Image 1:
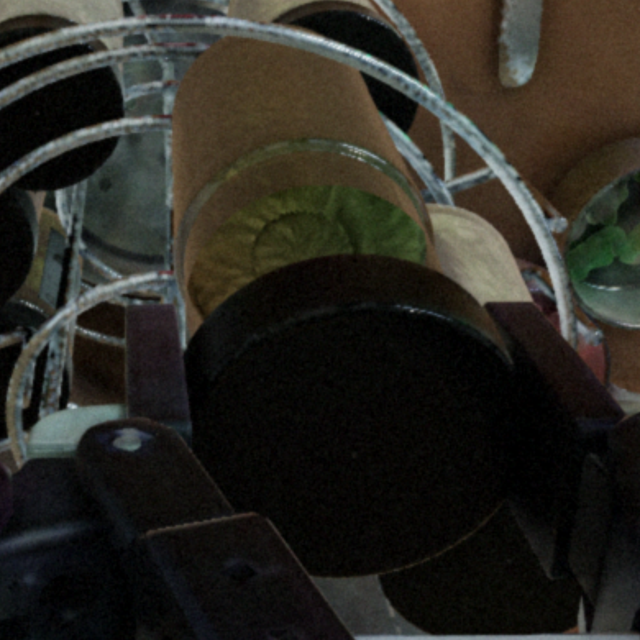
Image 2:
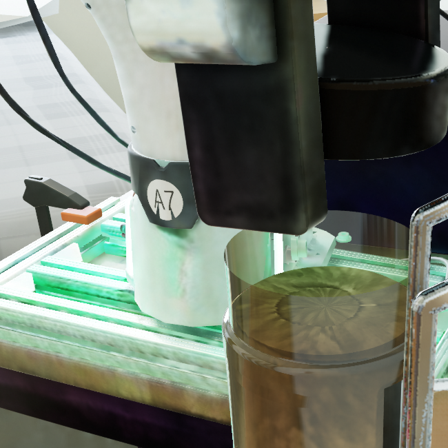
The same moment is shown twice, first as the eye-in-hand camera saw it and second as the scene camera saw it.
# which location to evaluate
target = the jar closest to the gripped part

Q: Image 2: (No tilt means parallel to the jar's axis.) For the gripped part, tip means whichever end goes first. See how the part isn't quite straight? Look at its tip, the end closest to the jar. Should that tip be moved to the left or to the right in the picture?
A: Right
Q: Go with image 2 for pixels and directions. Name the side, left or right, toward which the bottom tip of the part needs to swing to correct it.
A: right
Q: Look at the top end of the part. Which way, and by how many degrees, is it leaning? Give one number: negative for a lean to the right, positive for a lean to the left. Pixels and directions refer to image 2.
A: -5.1°
